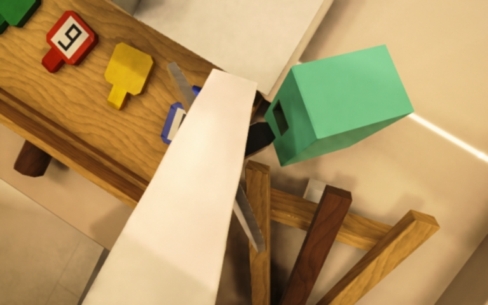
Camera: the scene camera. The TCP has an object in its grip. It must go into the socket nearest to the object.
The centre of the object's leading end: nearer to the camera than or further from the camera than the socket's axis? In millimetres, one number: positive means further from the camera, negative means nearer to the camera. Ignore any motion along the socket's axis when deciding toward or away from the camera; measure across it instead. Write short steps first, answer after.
Leading end at [270, 131], socket at [280, 118]
Gap along the axis ≈ 6.6 mm
Pushed straight in, it lands at [285, 127]
Its miss has a component of 3.2 px nearer to the camera
Scale that way ≈ 0.81 px/mm
Offset = 3.2 / 0.81 = 4.0 mm
Final answer: -4.0
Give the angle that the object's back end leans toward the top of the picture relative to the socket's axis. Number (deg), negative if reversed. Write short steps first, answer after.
Leading end at [270, 131]
10 mm back along its center line: [248, 142]
If it were straight, that would be at [246, 138]
The difference has a component of 4.7 px toward the bottom of the picture
At about 2.55 px/mm, that's 4.7 / 2.55 = 1.8 mm
Its back end leans asin(1.8 / 10) = 10° that way, so its leading end points toward the top of the picture
Final answer: -10
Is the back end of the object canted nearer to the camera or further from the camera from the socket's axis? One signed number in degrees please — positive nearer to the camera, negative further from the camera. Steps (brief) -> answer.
Leading end at [270, 131]
10 mm back along its center line: [248, 142]
If it were straight, that would be at [246, 138]
The difference has a component of 0.2 px further from the camera
At about 0.53 px/mm, that's 0.2 / 0.53 = 0.4 mm
Its back end leans asin(0.4 / 10) = 2° that way, so its leading end points nearer to the camera
Final answer: -2
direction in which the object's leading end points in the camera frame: [0.89, -0.44, 0.14]
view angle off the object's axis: 76°
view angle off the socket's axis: 71°
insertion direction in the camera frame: [0.95, -0.27, 0.19]
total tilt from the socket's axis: 11°
